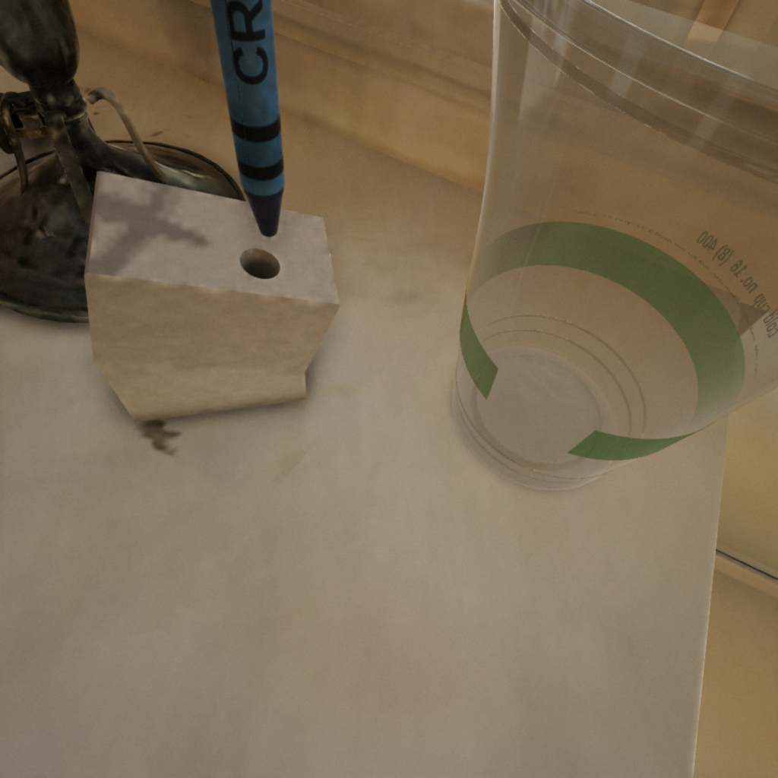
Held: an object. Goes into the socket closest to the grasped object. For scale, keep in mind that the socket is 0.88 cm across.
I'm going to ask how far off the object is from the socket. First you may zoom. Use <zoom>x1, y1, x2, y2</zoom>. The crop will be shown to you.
<zoom>160, 50, 390, 280</zoom>
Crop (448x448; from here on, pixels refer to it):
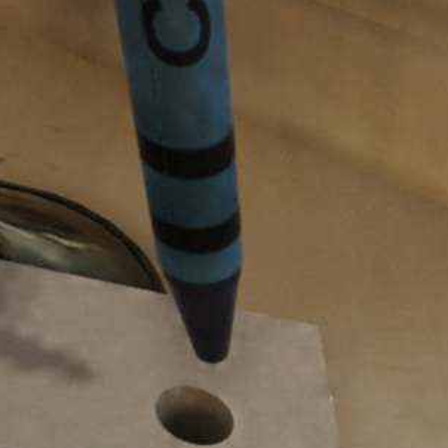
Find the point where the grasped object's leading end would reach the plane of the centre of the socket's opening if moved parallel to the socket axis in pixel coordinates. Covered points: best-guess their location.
[193, 417]
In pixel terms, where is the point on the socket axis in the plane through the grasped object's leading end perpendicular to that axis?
[213, 351]
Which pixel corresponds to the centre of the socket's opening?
[195, 415]
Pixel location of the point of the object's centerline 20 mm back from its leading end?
[191, 180]
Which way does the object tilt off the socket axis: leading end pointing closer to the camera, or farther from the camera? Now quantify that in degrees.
6 deg farther
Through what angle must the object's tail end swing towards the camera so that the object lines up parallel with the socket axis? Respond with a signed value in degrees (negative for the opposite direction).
-6
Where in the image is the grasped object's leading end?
[212, 353]
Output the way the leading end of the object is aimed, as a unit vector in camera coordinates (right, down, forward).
[-0.13, 0.46, 0.88]
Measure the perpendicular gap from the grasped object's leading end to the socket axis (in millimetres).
0.4
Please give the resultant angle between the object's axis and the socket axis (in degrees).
18
